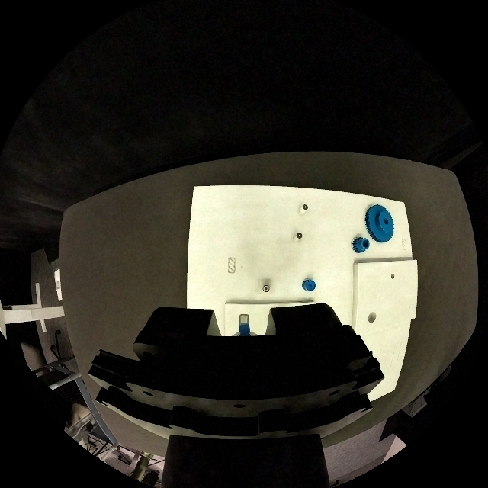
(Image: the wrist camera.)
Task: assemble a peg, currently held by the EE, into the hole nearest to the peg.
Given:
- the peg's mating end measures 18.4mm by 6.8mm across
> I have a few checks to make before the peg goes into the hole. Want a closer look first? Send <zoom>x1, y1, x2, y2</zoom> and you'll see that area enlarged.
<zoom>190, 290, 290, 390</zoom>
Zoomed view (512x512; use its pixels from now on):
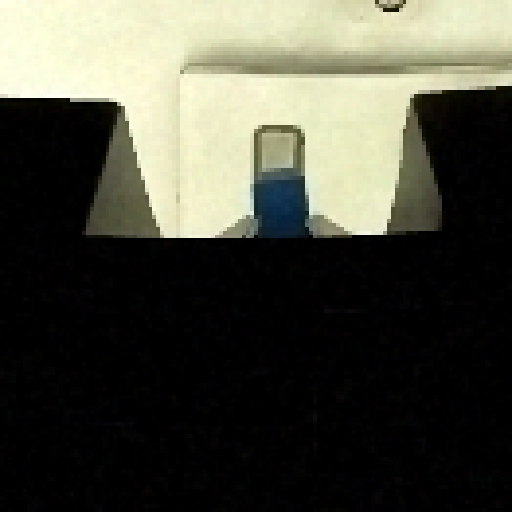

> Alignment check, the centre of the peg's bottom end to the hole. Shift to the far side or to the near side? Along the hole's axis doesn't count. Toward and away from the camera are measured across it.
far side

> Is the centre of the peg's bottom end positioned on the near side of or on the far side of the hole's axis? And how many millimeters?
4 mm to the near side
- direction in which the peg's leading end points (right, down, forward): [-0.01, 0.10, 0.99]

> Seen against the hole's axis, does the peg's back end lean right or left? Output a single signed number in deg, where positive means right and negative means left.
1.3
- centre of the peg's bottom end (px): [284, 211]
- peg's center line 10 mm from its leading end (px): [285, 230]

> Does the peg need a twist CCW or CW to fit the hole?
It needs a 7.8° twist CW.

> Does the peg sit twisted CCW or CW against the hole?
It sits twisted 7.8° CCW.
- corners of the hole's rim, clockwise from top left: [263, 134], [294, 134], [293, 209], [262, 209]
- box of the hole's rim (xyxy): [262, 134, 294, 209]
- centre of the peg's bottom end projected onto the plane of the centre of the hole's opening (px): [284, 155]

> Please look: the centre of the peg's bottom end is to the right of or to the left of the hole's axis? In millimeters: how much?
1 mm right
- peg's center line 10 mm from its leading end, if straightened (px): [284, 227]

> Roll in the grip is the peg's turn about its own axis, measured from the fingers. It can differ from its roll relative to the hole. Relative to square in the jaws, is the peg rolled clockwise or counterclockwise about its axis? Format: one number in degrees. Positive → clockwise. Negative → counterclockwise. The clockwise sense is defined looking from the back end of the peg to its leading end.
-5.7
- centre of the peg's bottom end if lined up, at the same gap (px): [276, 231]
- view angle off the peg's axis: 22.1 degrees
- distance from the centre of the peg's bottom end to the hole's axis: 5 mm
